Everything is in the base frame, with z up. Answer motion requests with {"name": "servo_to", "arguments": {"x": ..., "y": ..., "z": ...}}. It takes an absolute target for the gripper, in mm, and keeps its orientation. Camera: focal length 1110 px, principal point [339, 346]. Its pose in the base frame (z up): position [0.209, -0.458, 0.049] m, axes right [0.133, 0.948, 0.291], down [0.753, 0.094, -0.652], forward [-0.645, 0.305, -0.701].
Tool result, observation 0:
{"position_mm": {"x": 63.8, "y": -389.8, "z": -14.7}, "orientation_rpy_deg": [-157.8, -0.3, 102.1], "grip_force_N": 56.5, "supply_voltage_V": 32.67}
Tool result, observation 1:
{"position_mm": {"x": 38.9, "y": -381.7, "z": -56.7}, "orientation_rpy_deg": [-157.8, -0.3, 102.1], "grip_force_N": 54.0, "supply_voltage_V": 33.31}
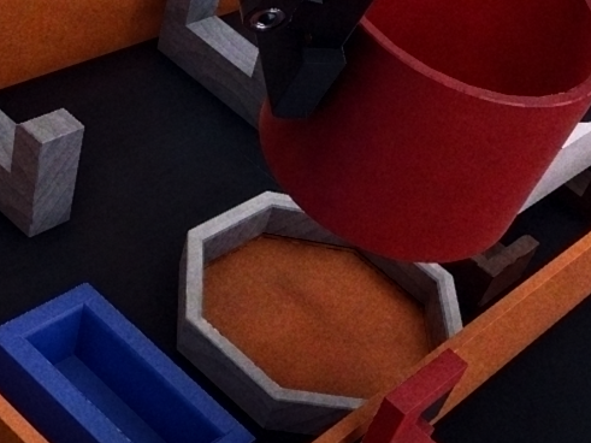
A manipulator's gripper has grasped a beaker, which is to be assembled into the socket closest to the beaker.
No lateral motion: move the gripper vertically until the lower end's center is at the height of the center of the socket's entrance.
{"name": "servo_to", "arguments": {"x": 38.9, "y": -381.7, "z": -98.4}}
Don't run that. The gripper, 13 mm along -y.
{"name": "servo_to", "arguments": {"x": 38.9, "y": -394.7, "z": -56.7}}
